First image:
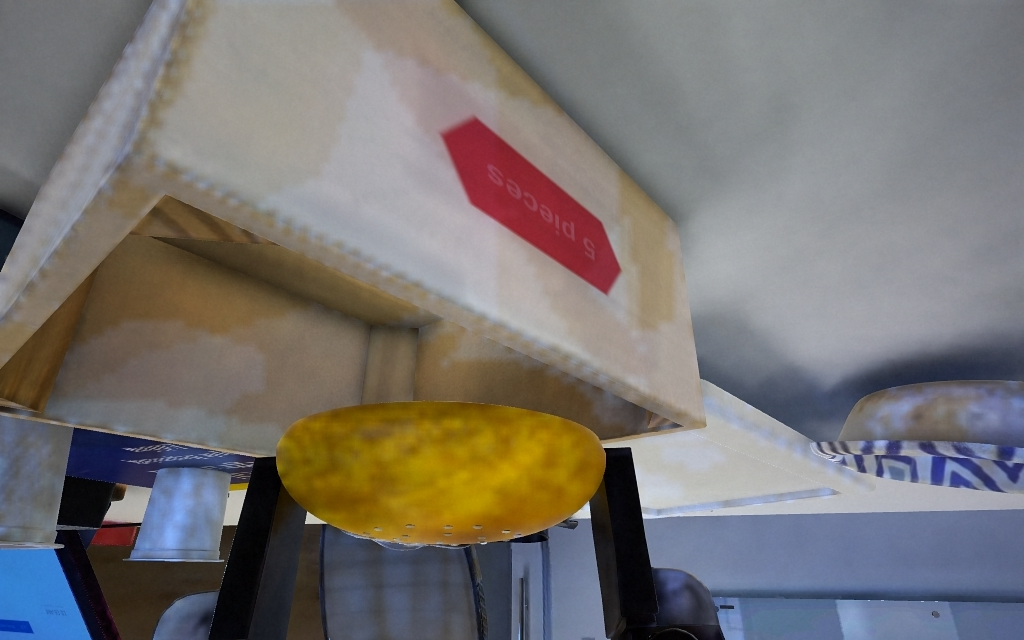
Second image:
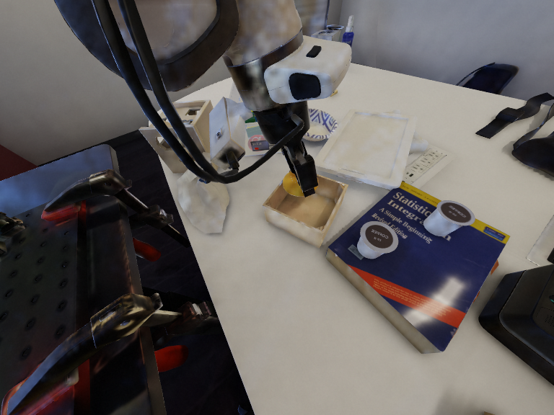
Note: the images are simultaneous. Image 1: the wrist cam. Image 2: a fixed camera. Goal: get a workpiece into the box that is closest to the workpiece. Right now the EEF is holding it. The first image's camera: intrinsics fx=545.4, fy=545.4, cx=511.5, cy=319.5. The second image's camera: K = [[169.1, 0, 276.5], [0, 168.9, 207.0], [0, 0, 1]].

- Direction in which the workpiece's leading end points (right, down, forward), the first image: [0.00, -0.90, 0.44]
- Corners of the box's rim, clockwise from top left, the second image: [293, 167], [345, 185], [322, 231], [264, 204]
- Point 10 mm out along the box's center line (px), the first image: [333, 456]
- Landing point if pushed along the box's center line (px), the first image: [448, 414]

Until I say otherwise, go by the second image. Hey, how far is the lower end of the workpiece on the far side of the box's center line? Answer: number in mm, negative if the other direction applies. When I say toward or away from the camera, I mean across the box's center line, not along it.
24
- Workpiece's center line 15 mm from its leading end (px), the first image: [443, 510]
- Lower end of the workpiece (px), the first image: [447, 443]
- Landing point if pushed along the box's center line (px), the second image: [300, 186]
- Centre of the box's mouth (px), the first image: [339, 415]
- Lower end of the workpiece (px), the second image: [300, 183]

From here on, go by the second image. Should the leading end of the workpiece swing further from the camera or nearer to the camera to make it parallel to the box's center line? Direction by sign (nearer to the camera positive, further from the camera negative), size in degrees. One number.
0

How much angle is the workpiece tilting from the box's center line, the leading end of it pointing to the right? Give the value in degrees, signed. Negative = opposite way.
1
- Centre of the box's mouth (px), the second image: [306, 194]

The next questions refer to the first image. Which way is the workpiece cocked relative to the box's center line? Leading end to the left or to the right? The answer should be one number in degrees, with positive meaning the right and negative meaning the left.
-1
